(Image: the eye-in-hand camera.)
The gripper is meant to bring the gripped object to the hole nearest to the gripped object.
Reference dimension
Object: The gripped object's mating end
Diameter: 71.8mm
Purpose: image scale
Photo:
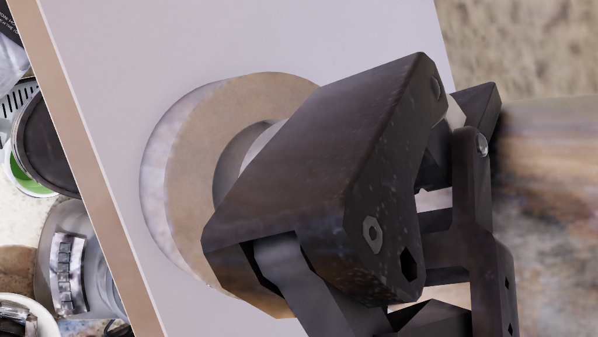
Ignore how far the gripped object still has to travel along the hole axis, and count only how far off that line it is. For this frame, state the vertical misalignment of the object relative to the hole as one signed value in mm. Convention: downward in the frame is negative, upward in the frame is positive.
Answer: +1.5 mm
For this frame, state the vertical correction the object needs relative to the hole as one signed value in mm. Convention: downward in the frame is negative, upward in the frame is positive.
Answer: -1.5 mm
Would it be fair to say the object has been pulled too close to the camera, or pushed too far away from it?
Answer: pulled
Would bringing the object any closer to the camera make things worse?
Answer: Yes
